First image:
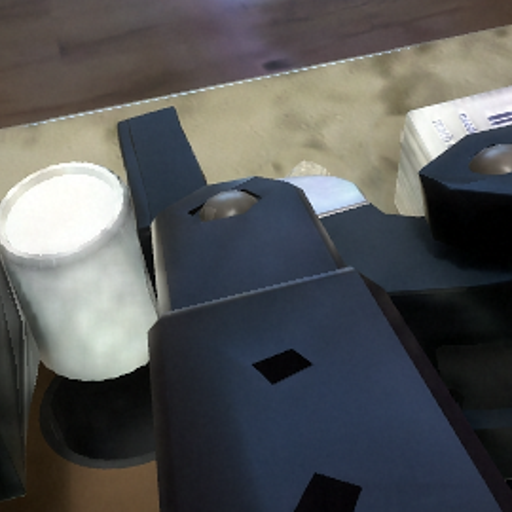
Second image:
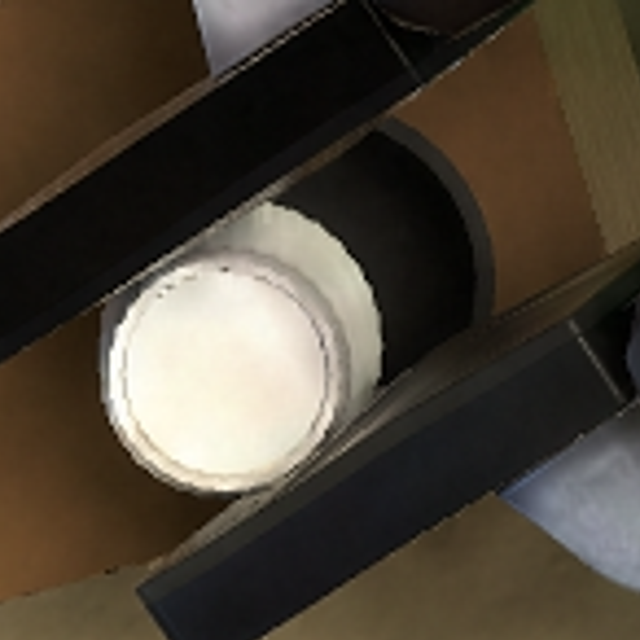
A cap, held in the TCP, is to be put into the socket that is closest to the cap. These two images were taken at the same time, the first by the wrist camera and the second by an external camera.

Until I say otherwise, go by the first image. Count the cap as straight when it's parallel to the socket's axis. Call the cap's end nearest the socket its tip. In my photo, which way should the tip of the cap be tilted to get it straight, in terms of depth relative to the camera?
Toward the camera
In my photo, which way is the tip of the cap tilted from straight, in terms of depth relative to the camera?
Away from the camera
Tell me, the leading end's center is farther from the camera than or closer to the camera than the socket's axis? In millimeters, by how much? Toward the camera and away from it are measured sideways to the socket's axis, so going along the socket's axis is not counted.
Farther, 4.7 mm
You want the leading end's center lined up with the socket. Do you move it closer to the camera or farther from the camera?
Closer
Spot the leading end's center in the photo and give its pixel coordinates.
(105, 320)
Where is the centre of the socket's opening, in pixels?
(130, 394)
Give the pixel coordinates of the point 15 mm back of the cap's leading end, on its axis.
(71, 236)
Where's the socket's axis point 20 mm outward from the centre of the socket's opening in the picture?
(82, 263)
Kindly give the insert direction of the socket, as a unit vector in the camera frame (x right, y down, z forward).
[0.27, 0.83, 0.48]
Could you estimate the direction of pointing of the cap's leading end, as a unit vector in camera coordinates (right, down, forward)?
[0.24, 0.72, 0.65]
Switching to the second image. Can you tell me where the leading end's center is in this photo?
(241, 342)
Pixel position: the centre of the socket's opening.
(324, 273)
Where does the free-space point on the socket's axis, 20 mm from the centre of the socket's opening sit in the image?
(256, 337)
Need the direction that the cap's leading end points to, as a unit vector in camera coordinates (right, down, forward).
[0.13, -0.18, 0.98]
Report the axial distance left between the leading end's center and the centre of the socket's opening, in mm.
7.9 mm
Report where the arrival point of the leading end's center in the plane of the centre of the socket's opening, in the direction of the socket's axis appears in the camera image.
(268, 317)
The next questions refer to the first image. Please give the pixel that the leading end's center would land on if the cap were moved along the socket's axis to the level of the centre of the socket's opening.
(123, 368)
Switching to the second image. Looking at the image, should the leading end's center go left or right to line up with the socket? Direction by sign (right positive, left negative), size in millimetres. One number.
3.6
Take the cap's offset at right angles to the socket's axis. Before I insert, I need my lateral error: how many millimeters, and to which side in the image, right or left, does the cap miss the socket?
3.6 mm, left
